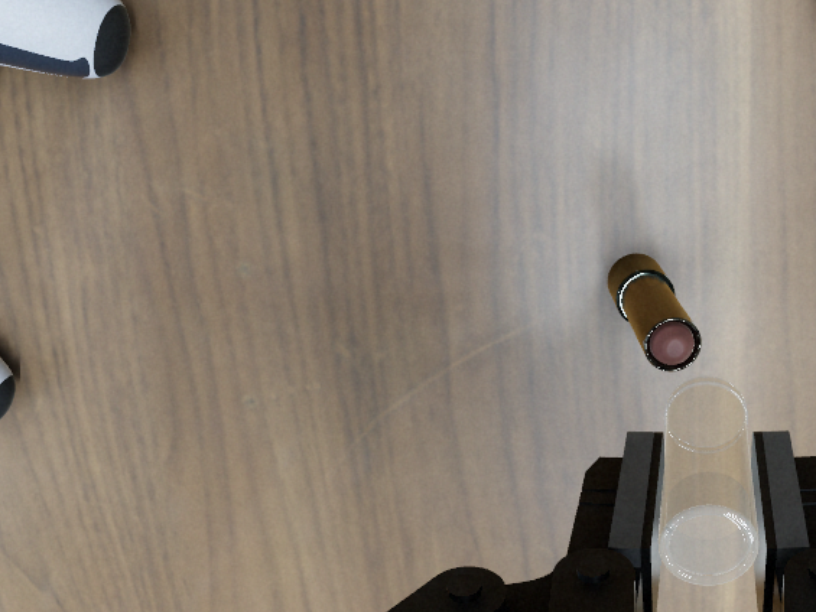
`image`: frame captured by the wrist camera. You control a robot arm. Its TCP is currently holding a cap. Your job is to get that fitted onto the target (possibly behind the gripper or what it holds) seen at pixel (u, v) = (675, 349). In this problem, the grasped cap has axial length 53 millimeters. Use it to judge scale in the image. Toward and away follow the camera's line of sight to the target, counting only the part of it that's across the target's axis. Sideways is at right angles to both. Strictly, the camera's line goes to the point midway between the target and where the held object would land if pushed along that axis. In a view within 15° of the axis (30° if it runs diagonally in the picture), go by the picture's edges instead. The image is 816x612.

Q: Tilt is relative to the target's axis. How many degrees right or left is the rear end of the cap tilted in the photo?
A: 12° left.
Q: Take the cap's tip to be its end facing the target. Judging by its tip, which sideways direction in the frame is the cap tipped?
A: Right
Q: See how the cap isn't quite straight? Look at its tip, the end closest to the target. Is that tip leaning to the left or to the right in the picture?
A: Right
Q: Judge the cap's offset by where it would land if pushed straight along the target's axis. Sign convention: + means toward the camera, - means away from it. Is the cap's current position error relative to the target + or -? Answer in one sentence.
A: The error is -.
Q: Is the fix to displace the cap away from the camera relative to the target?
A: No
